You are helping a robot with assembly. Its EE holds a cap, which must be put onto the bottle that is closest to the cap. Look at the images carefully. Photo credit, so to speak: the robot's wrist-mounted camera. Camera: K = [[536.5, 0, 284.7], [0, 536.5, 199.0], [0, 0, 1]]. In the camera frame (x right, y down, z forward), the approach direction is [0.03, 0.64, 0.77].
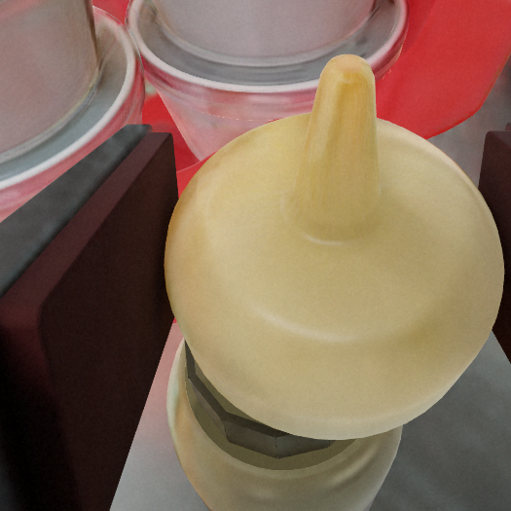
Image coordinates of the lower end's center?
(327,283)

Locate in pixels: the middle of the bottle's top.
(281,332)

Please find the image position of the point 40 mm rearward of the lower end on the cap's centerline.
(347,75)

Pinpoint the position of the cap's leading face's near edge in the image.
(333,442)

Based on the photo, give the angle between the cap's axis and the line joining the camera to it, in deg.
25 degrees

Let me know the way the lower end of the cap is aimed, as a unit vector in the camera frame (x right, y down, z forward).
[0.02, 0.56, 0.83]

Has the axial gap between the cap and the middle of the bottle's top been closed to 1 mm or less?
no

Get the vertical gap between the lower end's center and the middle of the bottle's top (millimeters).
24.0 mm

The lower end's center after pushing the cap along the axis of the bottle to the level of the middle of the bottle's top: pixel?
(322,353)

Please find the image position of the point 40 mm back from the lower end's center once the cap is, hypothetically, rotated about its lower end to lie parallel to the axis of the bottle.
(342,47)

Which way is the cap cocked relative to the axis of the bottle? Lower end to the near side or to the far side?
far side

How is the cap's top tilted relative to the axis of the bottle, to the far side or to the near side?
near side

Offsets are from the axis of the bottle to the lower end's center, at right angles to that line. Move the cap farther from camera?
Yes

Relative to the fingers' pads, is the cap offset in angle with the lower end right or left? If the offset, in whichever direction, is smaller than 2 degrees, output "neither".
neither
